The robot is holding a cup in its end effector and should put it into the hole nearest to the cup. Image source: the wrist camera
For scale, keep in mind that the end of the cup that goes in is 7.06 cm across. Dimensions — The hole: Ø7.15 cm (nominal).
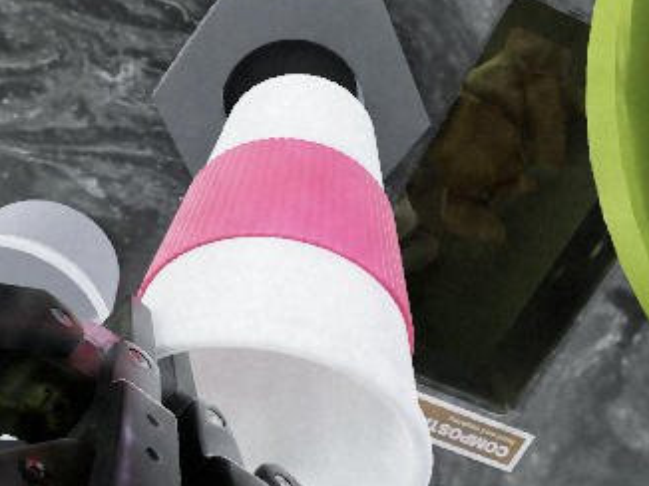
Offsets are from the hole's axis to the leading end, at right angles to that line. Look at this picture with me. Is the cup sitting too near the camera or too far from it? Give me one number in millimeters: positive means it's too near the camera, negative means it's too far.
-6 mm
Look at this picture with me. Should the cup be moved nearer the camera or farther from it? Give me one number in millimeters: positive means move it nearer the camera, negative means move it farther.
+6 mm
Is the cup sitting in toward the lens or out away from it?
out
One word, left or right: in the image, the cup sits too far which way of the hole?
right
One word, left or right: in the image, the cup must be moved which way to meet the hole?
left
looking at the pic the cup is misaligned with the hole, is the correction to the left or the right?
to the left
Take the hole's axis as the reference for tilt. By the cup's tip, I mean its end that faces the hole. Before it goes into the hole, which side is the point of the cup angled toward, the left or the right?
It's angled toward the right.
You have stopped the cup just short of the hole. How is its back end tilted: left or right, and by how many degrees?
Left, 8.2°
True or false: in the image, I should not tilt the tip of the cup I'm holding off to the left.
False
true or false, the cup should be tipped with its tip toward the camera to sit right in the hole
false
